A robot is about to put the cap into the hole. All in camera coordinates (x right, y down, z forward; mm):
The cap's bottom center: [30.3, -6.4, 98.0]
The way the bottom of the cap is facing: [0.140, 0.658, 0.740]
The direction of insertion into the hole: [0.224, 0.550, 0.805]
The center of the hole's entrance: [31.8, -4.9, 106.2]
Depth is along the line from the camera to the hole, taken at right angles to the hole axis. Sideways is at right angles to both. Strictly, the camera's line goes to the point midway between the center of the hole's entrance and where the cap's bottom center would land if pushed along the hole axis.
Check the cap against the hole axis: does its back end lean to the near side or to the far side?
far side

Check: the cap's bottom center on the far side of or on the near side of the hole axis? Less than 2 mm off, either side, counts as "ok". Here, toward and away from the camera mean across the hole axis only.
near side

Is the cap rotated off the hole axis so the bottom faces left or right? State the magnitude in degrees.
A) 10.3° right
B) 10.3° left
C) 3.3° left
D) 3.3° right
C

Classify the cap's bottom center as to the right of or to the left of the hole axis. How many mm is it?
right, 0.9 mm
